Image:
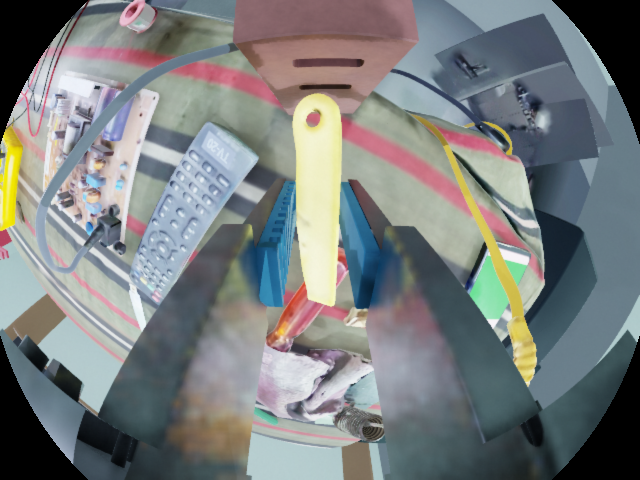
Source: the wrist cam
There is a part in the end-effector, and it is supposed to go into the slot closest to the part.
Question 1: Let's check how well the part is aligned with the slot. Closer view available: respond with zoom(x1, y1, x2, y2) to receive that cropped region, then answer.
zoom(190, 70, 420, 300)
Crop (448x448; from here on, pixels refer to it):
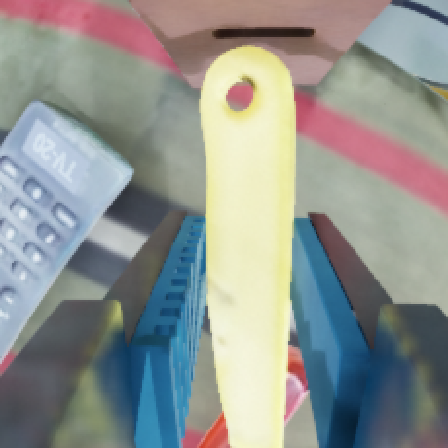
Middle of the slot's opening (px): (263, 32)
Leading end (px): (245, 47)
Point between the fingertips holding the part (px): (246, 253)
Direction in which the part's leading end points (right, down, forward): [-0.02, -0.93, -0.37]
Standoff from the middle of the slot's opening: 5.5 mm
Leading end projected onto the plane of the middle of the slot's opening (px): (245, 21)
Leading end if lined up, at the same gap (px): (264, 56)
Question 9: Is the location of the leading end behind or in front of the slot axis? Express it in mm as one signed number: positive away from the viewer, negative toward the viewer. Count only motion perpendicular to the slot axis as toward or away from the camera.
-8.1
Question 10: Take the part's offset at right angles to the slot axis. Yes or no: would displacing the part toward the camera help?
No
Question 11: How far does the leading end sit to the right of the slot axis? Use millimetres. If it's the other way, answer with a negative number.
-3.6
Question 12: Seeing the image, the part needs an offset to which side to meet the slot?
The right
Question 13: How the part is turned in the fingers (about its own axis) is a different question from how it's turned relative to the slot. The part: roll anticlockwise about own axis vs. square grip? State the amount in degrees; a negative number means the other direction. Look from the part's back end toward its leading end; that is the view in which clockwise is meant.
22
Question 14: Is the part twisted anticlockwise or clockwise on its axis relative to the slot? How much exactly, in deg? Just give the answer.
Anticlockwise, 22°
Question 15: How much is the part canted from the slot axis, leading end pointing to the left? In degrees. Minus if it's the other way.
-1
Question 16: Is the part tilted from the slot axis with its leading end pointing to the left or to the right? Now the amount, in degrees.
Right, 1°
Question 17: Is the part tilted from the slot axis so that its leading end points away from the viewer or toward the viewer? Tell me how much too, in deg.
Toward, 1°
